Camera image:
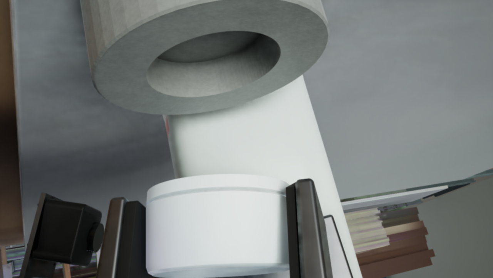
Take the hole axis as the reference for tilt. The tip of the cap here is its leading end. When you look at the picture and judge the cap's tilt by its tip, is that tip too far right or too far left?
The tip is too far right.
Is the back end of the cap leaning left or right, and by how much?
Left, 10.0°
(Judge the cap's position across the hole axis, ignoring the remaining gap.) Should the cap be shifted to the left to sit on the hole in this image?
No
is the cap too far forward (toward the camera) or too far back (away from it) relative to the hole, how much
too far forward, 1.7 mm
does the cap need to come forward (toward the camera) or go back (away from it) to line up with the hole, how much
back, 1.7 mm
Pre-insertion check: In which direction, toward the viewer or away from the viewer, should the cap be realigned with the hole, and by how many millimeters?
Away from the viewer, 1.7 mm
